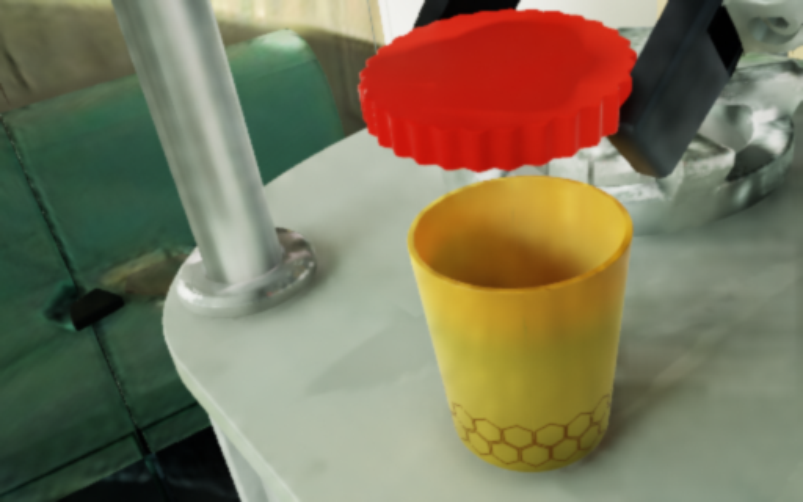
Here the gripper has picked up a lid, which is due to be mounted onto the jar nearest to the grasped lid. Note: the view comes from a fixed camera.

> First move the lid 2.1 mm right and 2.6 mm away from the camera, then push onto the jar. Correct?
Not yet. That move goes the wrong way. Swing the lid's upper end 6° away from the camera, pivoting on its lower end. Move the lid 2.1 mm right and 2.6 mm towards the camera. Then guide it straight on.
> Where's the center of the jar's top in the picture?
(516, 226)
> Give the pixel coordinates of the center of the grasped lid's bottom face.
(496, 99)
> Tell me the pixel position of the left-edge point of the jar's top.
(405, 235)
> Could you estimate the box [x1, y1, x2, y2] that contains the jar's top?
[406, 174, 633, 291]
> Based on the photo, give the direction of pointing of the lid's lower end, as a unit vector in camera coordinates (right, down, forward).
[0.13, 0.78, 0.62]
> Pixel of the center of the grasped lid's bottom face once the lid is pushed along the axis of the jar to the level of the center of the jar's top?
(506, 220)
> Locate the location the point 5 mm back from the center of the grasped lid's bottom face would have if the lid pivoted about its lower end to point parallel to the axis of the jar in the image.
(494, 74)
